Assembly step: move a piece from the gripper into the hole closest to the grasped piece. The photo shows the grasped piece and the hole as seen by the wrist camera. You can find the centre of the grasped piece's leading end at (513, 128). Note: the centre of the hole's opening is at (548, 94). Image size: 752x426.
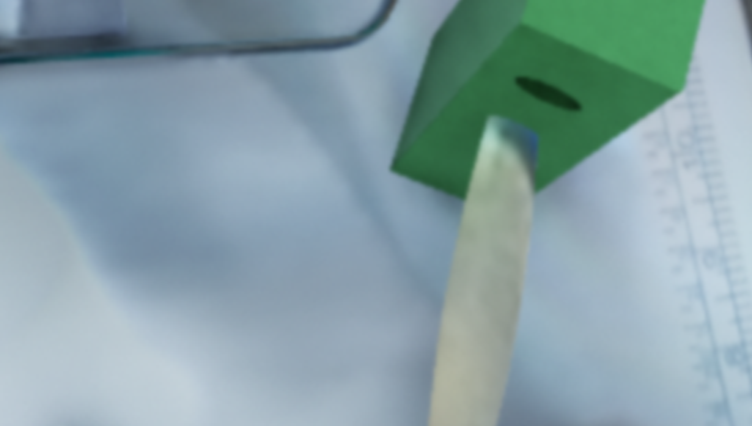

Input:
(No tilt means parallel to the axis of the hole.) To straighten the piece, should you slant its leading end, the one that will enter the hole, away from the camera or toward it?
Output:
toward
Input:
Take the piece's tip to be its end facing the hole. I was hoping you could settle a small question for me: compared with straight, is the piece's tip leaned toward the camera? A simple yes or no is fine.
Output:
No
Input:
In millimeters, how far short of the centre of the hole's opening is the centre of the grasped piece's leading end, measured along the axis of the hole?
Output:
10.1 mm
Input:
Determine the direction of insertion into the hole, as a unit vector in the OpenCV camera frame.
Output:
[0.26, -0.91, 0.31]
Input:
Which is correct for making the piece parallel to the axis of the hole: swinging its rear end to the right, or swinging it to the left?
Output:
left
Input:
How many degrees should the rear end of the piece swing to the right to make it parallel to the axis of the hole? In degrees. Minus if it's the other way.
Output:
-5
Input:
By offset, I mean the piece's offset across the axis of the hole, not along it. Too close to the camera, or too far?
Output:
Too close.
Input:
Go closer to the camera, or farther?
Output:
Farther.
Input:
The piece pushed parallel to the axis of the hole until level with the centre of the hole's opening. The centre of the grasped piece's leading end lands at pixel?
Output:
(528, 77)
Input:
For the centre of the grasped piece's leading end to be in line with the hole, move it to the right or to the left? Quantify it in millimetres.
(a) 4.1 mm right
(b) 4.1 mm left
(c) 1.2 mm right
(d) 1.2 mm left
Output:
a
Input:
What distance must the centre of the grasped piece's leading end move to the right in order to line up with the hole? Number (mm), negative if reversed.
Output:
4.1
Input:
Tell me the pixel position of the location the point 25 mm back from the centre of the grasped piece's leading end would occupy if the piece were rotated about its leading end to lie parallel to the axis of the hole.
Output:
(474, 264)
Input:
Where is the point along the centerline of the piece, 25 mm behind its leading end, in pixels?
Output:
(491, 255)
